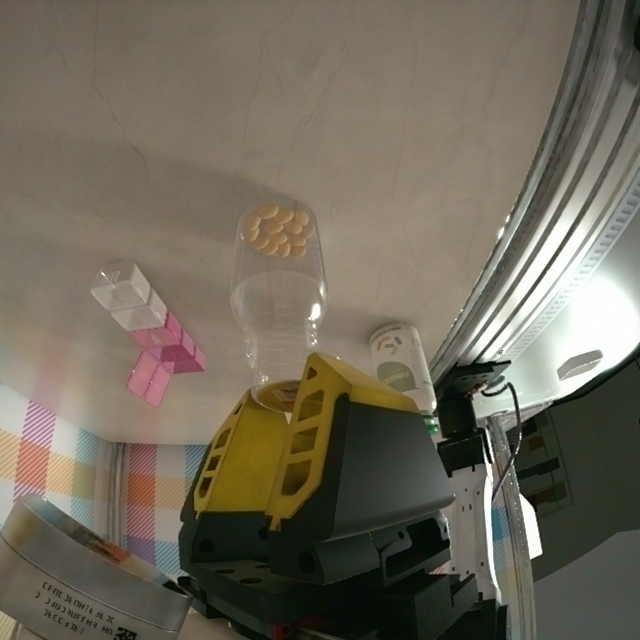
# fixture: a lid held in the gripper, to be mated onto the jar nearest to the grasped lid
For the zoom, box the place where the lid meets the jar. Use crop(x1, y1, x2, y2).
crop(230, 260, 420, 450)
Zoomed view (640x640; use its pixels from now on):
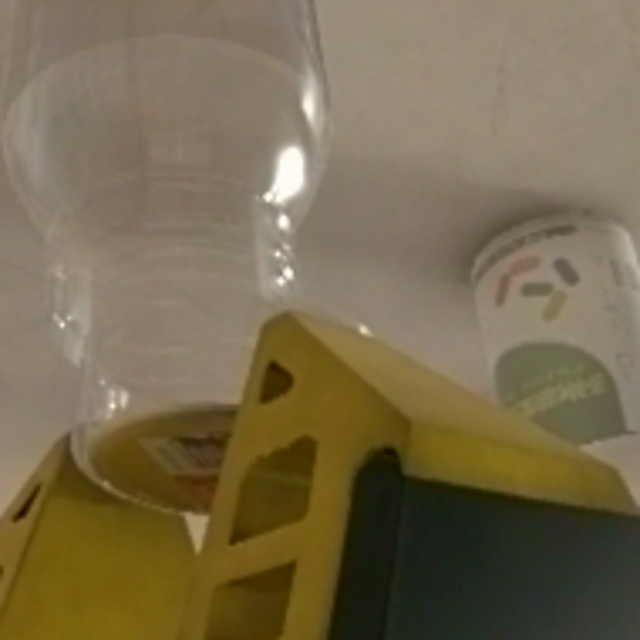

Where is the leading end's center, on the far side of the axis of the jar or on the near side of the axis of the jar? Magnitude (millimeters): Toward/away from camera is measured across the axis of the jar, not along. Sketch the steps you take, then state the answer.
Leading end at (234, 362), jar at (173, 334)
Gap along the axis ≈ 6.1 mm
Pushed straight on, it lands at (231, 321)
Its miss has a component of 10.4 px to the near side
Scale that way ≈ 3.47 px/mm
Offset = 10.4 / 3.47 = 3.0 mm
=> near side, 3.0 mm

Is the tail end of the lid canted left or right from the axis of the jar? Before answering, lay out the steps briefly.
Leading end at (234, 362)
10 mm back along its center line: (229, 433)
If it were straight, that would be at (240, 434)
The difference has a component of 10.3 px left
At about 8.04 px/mm, that's 10.3 / 8.04 = 1.3 mm
Its tail end leans asin(1.3 / 10) = 7° that way, so its leading end points right
=> left

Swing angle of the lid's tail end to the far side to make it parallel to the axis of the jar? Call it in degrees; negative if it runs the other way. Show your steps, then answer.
Leading end at (234, 362)
10 mm back along its center line: (229, 433)
If it were straight, that would be at (240, 434)
The difference has a component of 1.1 px to the near side
At about 2.96 px/mm, that's 1.1 / 2.96 = 0.4 mm
Its tail end leans asin(0.4 / 10) = 2° that way, so its leading end points to the far side
=> +2
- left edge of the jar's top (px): (49, 340)
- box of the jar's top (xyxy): [48, 271, 297, 386]
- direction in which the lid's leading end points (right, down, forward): [0.03, -0.80, 0.59]
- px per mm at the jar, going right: 7.5
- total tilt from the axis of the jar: 8 deg
